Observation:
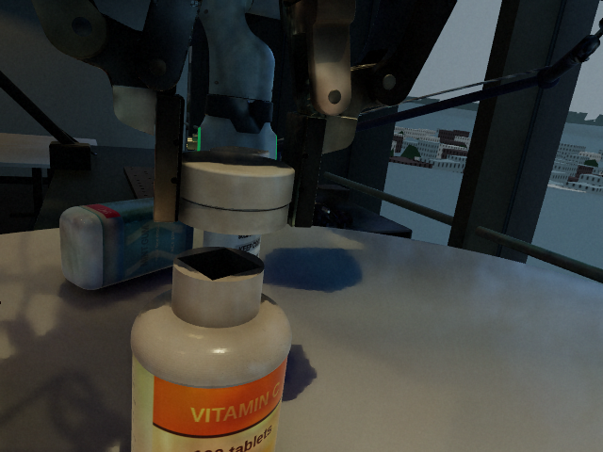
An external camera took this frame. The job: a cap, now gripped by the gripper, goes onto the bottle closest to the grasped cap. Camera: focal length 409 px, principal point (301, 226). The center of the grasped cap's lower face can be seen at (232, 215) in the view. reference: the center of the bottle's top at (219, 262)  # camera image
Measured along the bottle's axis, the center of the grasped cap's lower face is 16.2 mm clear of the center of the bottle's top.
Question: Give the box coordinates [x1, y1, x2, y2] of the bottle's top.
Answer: [172, 246, 264, 282]
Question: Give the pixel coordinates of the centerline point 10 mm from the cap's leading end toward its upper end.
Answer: (234, 187)
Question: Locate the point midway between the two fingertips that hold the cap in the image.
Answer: (231, 219)
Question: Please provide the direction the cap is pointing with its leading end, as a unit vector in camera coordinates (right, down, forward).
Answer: [-0.13, 0.94, 0.30]
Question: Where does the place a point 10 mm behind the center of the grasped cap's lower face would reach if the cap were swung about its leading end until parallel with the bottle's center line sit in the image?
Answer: (234, 187)
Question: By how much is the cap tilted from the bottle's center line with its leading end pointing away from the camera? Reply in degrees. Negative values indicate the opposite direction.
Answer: 1
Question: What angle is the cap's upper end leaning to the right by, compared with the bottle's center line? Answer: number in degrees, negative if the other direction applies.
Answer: 0
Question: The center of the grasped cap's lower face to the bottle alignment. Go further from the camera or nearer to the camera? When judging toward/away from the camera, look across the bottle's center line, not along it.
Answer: Nearer
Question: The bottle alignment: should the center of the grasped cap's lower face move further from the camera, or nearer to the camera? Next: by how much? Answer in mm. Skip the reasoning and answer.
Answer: 3.6 mm nearer
